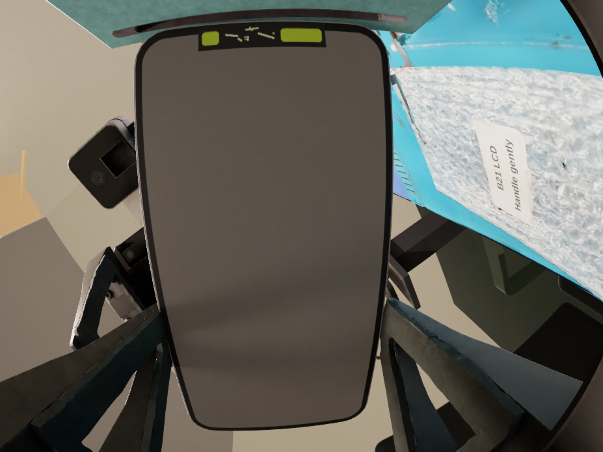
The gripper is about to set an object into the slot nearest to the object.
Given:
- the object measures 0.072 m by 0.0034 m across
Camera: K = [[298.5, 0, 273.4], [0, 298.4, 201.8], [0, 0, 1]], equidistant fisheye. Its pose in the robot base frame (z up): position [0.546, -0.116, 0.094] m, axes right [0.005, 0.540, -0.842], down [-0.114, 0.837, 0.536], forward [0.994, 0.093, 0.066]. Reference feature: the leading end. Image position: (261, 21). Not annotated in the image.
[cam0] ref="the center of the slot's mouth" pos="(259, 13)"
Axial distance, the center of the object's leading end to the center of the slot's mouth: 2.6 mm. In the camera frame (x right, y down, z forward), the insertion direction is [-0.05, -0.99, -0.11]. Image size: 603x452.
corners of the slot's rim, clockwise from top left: (132, 27), (387, 14), (382, 21), (137, 33)
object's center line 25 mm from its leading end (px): (264, 107)
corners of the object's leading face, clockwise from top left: (149, 30), (371, 23), (367, 27), (153, 34)
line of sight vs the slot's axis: 60°
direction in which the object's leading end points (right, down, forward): [-0.04, -0.98, -0.19]
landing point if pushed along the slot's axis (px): (260, 13)
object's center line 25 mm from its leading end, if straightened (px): (265, 106)
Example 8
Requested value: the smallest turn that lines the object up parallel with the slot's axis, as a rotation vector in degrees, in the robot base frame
[-1, -2, 4]
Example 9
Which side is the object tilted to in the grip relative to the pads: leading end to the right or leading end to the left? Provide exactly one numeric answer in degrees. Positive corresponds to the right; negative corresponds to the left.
-2
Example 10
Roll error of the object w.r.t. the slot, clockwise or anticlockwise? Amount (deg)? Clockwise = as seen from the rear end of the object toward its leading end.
1° clockwise
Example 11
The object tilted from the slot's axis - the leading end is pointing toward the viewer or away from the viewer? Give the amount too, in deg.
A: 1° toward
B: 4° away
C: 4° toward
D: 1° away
C
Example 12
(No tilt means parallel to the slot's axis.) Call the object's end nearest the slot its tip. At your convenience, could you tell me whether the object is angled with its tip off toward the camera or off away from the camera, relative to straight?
Toward
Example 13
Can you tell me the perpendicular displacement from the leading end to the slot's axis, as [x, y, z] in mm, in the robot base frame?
[0.1, -0.1, 0.2]
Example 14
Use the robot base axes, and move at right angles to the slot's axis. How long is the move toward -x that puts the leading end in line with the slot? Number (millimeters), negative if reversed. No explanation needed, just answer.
-0.1
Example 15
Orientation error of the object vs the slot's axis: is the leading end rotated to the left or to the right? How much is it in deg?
1° right
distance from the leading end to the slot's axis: 0.3 mm
